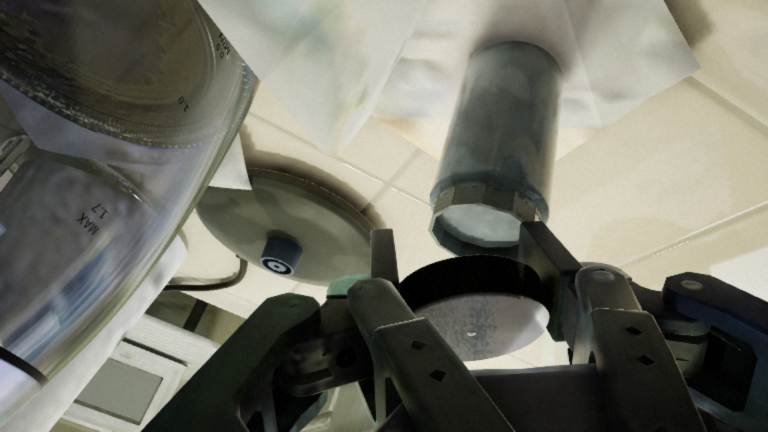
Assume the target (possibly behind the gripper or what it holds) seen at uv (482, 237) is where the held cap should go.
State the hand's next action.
Tilt the held cap's tail end 18° left and 4° to the far side, pivoting on its leading end. Shift the held cap 1.6 mm right and 10.7 mm to the far side. Then slide it straight on.
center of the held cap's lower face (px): [465, 295]
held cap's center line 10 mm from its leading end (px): [470, 325]
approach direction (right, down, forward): [0.26, -0.80, 0.54]
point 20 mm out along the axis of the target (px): [472, 287]
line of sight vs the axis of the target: 57°
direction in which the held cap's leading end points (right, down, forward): [-0.04, -0.79, 0.62]
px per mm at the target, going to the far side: 1.6
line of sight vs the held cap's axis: 62°
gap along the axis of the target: 28.4 mm
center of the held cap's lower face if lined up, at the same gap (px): [468, 310]
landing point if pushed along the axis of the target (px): [480, 218]
